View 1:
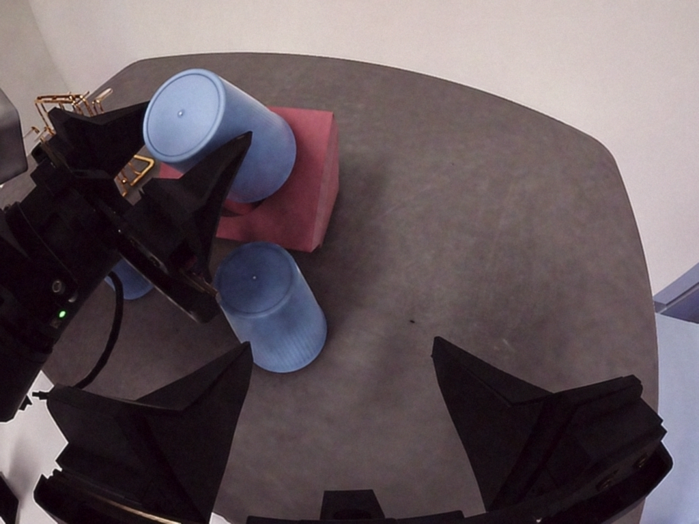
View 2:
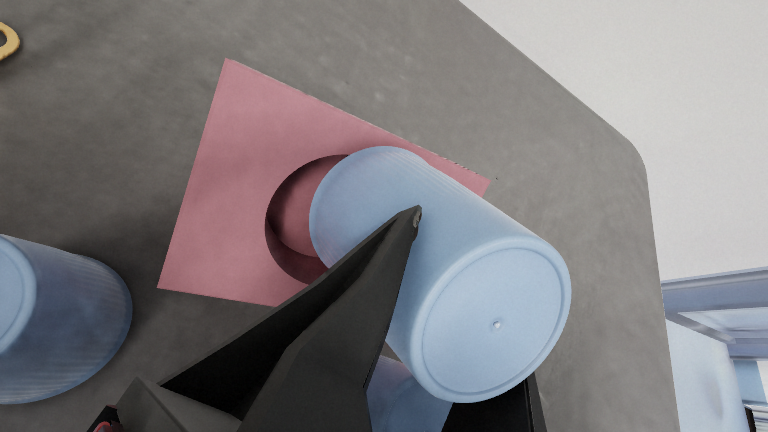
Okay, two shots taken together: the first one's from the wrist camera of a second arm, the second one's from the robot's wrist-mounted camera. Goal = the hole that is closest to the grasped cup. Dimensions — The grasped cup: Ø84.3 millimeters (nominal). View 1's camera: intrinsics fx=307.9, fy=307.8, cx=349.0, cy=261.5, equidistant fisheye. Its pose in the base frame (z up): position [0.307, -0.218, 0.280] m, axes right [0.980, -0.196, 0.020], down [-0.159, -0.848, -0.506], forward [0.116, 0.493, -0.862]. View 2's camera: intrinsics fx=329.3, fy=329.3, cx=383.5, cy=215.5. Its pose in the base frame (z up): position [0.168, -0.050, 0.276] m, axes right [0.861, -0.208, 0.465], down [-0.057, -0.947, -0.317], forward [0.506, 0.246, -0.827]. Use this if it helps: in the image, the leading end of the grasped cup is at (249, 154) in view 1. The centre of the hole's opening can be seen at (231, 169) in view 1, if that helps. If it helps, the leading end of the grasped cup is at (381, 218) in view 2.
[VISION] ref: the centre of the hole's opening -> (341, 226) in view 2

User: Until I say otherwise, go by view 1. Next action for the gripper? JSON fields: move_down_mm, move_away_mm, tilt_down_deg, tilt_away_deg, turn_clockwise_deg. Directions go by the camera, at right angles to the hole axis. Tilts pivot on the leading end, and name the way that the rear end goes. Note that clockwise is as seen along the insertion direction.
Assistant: {"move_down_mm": 16.9, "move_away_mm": 15.8, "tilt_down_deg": 5, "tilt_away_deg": -3, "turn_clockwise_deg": 0}
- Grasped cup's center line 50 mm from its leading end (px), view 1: (223, 139)
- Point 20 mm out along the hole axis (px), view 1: (221, 167)
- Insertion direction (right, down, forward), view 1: [0.04, -0.20, 0.98]
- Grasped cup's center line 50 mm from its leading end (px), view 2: (416, 251)
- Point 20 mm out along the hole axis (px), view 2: (349, 241)
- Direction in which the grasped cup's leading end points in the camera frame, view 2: [-0.33, -0.29, 0.90]
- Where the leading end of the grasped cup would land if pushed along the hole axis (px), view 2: (378, 214)
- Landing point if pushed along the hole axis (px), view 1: (251, 155)
